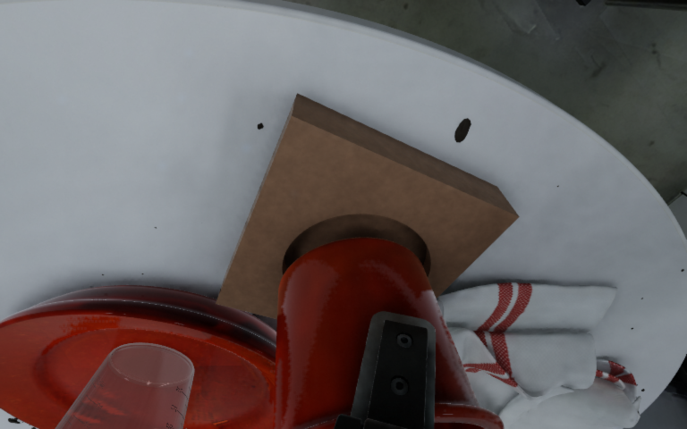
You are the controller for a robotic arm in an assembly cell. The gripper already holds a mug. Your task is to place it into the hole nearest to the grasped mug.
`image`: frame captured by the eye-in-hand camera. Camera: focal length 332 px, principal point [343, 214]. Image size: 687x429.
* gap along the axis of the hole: 7 mm
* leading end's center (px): [351, 284]
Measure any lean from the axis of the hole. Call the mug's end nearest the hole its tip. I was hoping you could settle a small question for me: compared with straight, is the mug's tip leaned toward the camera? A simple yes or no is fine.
Yes
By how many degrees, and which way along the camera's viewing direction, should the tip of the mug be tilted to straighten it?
5° away from the camera
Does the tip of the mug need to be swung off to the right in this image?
Yes.
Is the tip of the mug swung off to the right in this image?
No.
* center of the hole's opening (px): [356, 272]
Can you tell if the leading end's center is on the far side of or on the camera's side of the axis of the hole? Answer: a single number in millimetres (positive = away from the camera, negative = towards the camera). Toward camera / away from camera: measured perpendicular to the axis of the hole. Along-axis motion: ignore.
1
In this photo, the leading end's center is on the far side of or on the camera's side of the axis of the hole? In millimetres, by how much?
far side, 1 mm
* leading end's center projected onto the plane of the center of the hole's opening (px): [351, 274]
